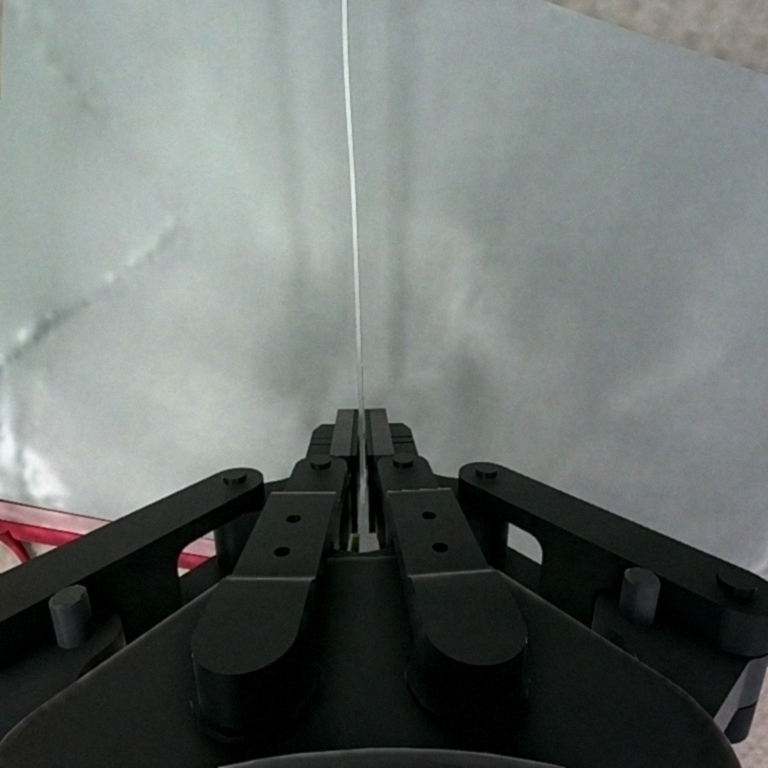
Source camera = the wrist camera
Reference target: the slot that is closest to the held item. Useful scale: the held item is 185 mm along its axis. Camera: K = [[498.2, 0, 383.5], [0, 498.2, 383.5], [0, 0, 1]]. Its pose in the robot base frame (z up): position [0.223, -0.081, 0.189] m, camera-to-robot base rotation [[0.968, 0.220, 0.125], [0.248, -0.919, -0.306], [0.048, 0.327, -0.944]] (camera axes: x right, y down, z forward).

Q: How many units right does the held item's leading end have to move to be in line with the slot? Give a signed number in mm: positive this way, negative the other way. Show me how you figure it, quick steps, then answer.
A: Leading end at (363, 501), slot at (354, 549)
Gap along the axis ≈ 18.9 mm
Pushed straight in, it lands at (363, 548)
Its miss has a component of 8.4 px right
Scale that way ≈ 2.89 px/mm
Offset = 8.4 / 2.89 = 2.9 mm
So: -2.9
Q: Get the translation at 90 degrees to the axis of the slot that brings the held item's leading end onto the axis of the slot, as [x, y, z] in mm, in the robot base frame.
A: [-2.8, -0.7, 0.3]
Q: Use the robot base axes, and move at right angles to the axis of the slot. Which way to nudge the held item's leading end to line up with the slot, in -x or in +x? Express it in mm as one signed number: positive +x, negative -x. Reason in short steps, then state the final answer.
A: Move right ≈ -2.9 mm, along [0.97, 0.24, 0.00]
Move away from the camera ≈ -0.3 mm, along [0.00, 0.00, -1.00]
x: -2.9 × 0.97 + -0.3 × 0.0 = -2.8 mm
So: -2.8
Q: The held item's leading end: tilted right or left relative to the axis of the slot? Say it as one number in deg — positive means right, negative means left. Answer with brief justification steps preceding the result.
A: Leading end at (363, 501)
50 mm back along its center line: (358, 358)
If it were straight, that would be at (362, 357)
The difference has a component of 3.5 px left
At about 3.32 px/mm, that's 3.5 / 3.32 = 1.1 mm
Its tail end leans asin(1.1 / 50) = 1° that way, so its leading end points right
So: 1
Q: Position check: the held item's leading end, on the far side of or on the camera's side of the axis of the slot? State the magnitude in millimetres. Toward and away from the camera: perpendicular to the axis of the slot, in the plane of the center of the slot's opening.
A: far side, 0.3 mm
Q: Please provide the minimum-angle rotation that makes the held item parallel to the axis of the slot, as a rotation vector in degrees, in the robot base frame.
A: [0, 0, -1]
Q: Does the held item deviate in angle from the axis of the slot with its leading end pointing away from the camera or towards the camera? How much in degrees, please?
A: 0°
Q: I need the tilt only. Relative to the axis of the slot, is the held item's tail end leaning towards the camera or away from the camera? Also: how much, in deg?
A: 0°
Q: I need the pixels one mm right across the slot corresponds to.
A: 2.9
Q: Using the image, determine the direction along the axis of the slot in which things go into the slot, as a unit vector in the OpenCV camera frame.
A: [-0.01, 0.94, 0.33]
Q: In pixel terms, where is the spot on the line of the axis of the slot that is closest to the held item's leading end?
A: (354, 501)
